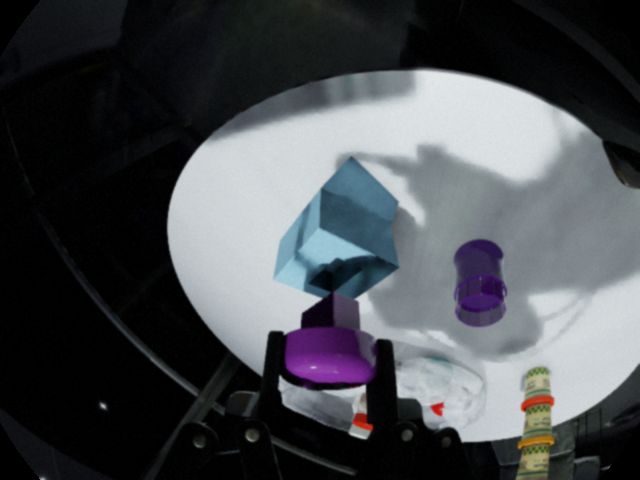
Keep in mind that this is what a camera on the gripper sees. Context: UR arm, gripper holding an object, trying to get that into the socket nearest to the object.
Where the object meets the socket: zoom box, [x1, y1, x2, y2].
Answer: [200, 190, 480, 470]
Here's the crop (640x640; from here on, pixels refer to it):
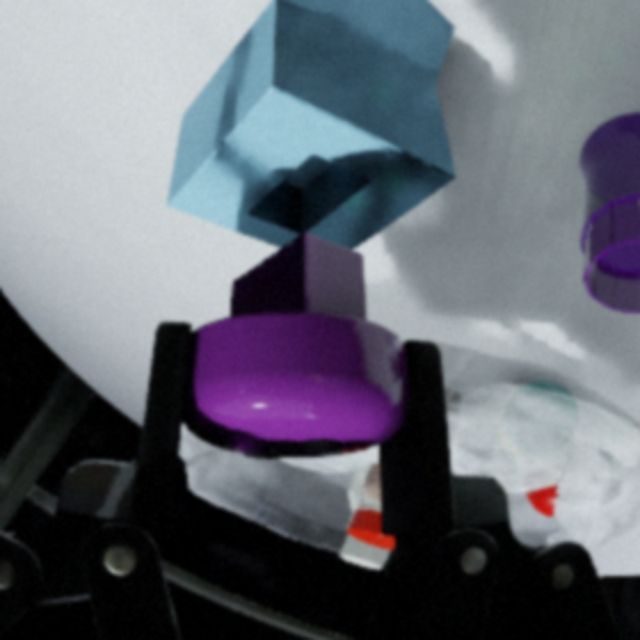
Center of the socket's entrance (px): [307, 198]
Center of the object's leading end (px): [294, 268]
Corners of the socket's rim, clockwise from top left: [246, 213], [312, 153], [372, 180], [302, 235]
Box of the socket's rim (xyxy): [246, 153, 372, 235]
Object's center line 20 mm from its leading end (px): [293, 353]
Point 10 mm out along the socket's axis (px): [307, 230]
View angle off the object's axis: 61.3°
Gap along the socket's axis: 26 mm
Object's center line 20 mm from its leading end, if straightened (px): [294, 353]
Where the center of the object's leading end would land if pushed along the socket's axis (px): [295, 174]

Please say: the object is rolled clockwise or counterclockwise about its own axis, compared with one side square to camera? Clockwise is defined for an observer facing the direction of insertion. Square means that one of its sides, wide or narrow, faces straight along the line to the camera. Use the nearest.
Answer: Clockwise

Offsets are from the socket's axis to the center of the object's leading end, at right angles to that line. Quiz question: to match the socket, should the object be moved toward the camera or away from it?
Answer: Away from it

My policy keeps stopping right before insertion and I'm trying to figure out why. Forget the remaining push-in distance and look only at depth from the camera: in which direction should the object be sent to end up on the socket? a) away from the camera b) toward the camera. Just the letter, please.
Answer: a

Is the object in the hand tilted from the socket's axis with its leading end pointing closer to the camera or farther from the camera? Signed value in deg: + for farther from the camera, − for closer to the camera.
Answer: -0.3

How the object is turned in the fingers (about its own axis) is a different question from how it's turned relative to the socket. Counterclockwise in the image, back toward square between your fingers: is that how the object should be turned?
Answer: Yes

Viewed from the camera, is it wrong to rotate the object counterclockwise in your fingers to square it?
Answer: No

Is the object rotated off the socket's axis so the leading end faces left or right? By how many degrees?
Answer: 0.3° right

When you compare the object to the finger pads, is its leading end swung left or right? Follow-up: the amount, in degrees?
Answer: 0.1° right
